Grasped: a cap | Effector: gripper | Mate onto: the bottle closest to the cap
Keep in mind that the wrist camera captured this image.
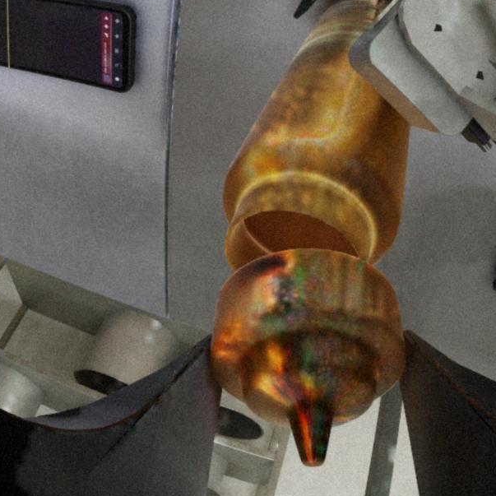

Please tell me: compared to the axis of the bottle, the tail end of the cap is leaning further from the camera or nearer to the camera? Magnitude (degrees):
6° nearer
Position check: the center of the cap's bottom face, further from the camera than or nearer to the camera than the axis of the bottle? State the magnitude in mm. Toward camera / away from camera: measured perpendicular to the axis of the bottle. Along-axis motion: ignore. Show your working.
Leading end at [307, 315], bottle at [292, 264]
Gap along the axis ≈ 22.1 mm
Pushed straight on, it lands at [320, 264]
Its miss has a component of 8.0 px nearer to the camera
Scale that way ≈ 1.9 px/mm
Offset = 8.0 / 1.9 = 4.2 mm
Final answer: 4.2 mm nearer
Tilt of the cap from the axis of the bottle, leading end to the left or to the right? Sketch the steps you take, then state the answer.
Leading end at [307, 315]
30 mm back along its center line: [308, 398]
If it were straight, that would be at [284, 399]
The difference has a component of 22.9 px to the right
At about 3.62 px/mm, that's 22.9 / 3.62 = 6.3 mm
Its tail end leans asin(6.3 / 30) = 12° that way, so its leading end points to the left
Final answer: left
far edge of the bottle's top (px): [282, 305]
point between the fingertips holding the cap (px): [308, 328]
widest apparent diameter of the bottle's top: 146 px
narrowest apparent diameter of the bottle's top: 95 px
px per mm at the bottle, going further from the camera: 1.9
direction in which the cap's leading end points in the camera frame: [-0.02, -0.69, 0.72]
